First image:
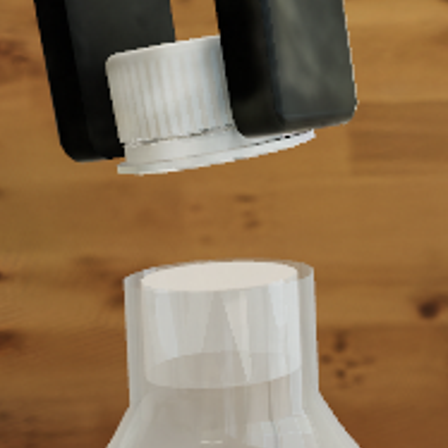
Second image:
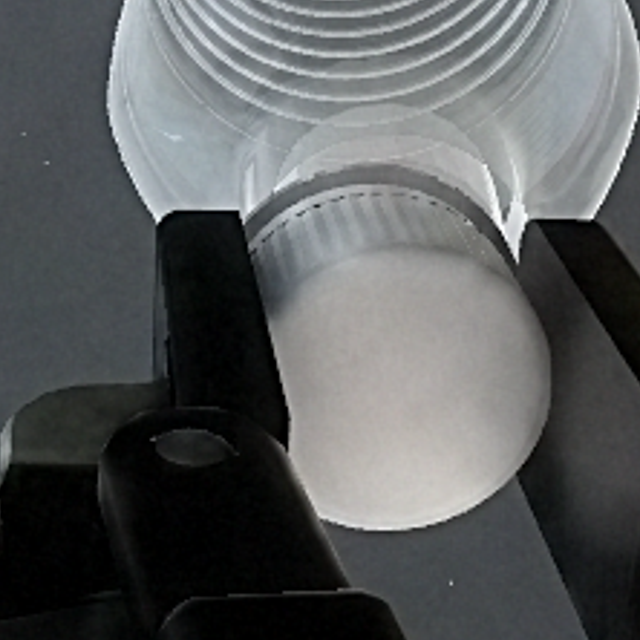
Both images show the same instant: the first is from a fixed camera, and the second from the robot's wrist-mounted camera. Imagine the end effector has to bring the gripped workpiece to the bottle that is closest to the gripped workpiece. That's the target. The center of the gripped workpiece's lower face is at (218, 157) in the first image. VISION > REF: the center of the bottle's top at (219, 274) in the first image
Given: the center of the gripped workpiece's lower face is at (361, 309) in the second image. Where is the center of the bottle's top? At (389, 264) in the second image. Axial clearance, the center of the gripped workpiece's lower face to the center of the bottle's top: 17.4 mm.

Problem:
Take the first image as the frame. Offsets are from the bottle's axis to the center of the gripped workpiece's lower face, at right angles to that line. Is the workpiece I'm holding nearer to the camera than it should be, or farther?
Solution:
It's nearer than it should be.
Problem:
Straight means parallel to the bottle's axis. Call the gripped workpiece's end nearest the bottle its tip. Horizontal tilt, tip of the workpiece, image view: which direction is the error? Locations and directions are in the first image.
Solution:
Right
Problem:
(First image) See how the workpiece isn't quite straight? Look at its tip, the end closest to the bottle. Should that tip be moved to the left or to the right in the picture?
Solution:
Left
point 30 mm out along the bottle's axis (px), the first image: (210, 66)
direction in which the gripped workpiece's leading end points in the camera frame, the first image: [0.17, 0.98, 0.05]
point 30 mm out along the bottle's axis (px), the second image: (408, 428)
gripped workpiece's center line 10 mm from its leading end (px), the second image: (381, 359)
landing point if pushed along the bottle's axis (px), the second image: (354, 223)
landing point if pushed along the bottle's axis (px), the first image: (223, 281)
